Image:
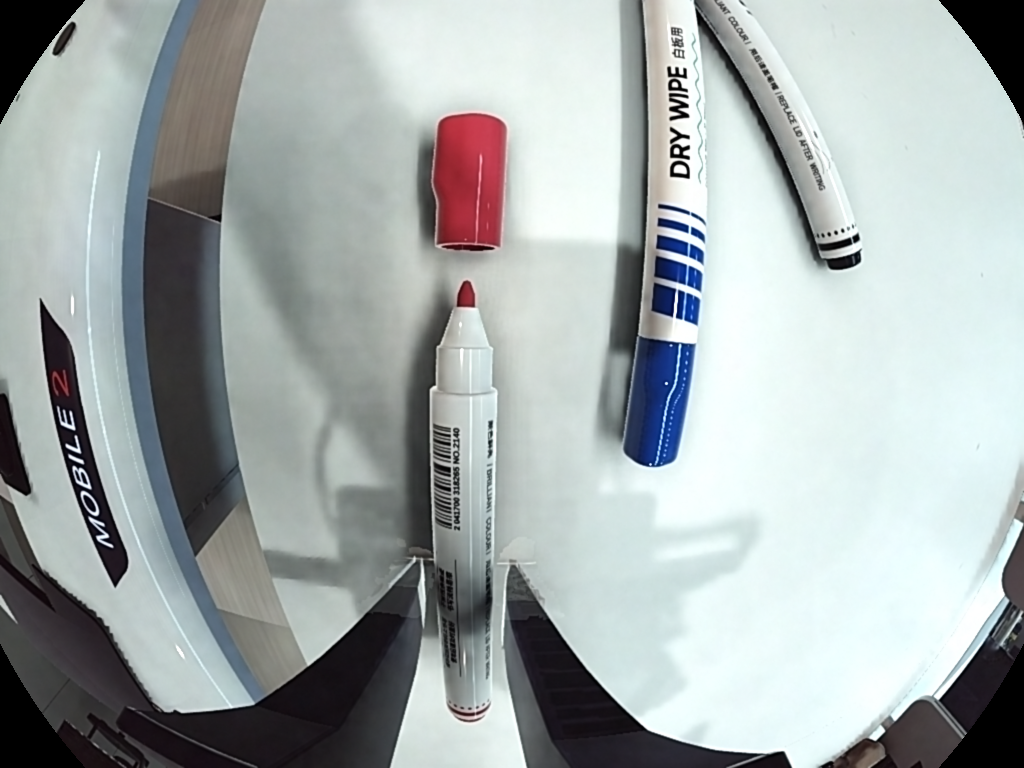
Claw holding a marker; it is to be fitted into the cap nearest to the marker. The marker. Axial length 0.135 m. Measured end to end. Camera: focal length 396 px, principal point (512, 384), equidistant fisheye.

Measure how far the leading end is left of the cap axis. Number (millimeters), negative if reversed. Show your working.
Leading end at (466, 280), cap at (468, 247)
Gap along the axis ≈ 7.7 mm
Pushed straight in, it lands at (468, 244)
Its miss has a component of 0.3 px right
Scale that way ≈ 4.54 px/mm
Offset = 0.3 / 4.54 = 0.1 mm
Final answer: -0.1

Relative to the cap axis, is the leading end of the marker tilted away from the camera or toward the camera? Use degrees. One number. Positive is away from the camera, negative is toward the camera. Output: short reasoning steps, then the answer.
If it were straight, the marker would be seen about 88° from end-on
It's seen about 84° from end-on
Its tail end leans 88 - 84 = 4° toward the camera, so its leading end points away from the camera
Final answer: 4

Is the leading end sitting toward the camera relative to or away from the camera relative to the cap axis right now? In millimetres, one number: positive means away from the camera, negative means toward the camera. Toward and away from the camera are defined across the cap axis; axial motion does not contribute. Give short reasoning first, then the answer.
Leading end at (466, 280), cap at (468, 247)
Gap along the axis ≈ 7.7 mm
Pushed straight in, it lands at (468, 244)
Its miss has a component of 2.5 px toward the camera
Scale that way ≈ 0.54 px/mm
Offset = 2.5 / 0.54 = 4.6 mm
Final answer: -4.6

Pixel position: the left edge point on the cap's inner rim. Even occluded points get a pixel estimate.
(441, 246)

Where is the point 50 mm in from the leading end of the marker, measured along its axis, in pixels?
(462, 499)

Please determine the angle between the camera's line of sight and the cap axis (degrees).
83°

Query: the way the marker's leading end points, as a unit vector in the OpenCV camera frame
[0.04, -0.99, -0.15]

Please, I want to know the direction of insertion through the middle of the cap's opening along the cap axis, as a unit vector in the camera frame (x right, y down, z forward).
[0.05, -0.97, -0.22]
